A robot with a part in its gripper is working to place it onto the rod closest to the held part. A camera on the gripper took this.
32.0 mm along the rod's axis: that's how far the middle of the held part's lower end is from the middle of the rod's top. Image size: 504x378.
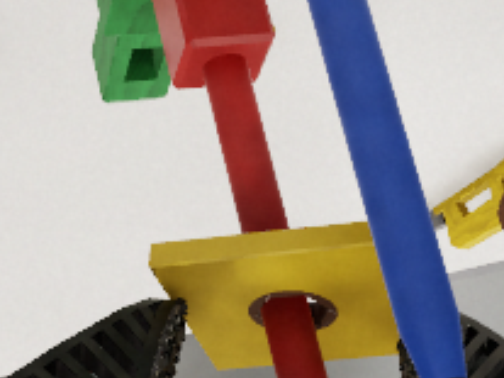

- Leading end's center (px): (293, 288)
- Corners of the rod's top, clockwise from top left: (186, 44), (279, 36), (259, 85), (171, 93)
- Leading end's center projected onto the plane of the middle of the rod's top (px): (236, 64)
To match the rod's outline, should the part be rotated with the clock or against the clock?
with
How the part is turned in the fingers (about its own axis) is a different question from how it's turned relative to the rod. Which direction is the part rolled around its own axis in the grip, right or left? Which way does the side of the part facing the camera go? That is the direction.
Left
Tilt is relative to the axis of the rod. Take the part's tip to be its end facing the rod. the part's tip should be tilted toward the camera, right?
yes
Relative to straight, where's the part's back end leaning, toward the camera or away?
It's leaning toward the camera.
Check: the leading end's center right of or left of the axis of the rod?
Right
